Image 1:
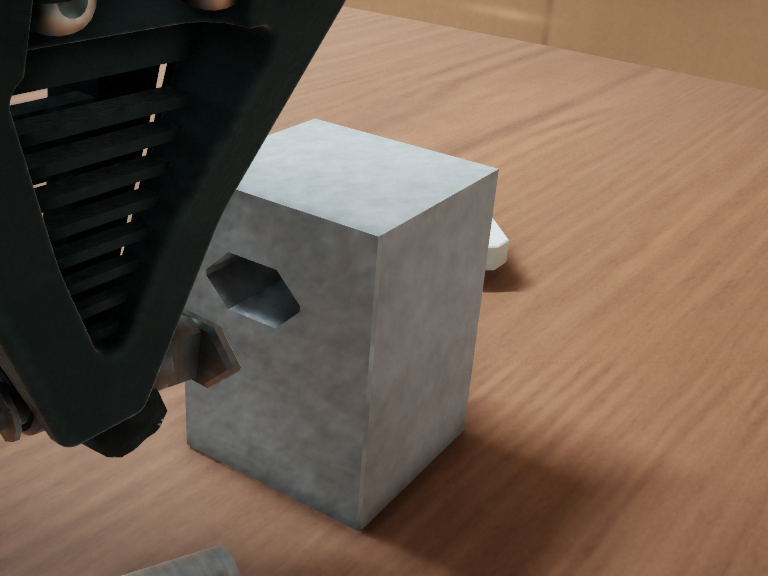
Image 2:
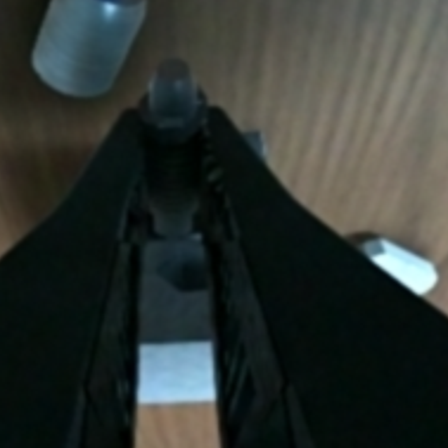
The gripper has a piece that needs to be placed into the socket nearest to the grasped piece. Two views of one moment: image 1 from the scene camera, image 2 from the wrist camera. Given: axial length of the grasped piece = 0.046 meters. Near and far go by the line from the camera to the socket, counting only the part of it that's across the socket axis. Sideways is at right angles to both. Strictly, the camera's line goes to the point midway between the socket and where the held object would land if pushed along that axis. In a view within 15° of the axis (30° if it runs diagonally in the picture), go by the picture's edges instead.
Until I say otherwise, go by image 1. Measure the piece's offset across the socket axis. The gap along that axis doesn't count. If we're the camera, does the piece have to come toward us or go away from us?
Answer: away from us
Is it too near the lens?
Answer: Yes
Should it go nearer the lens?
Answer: No
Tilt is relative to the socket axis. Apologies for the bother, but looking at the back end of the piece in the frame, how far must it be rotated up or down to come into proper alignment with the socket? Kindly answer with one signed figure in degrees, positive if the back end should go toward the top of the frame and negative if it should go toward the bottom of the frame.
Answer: -10°
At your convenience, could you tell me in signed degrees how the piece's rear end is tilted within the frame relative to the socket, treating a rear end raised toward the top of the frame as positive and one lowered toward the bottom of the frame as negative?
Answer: +10°
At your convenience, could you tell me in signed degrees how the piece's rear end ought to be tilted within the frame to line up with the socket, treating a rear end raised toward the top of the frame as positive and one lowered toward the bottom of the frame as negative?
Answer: -10°
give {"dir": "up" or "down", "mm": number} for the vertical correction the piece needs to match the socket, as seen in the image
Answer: {"dir": "up", "mm": 3.6}
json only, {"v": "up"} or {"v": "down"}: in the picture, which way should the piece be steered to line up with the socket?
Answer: {"v": "up"}
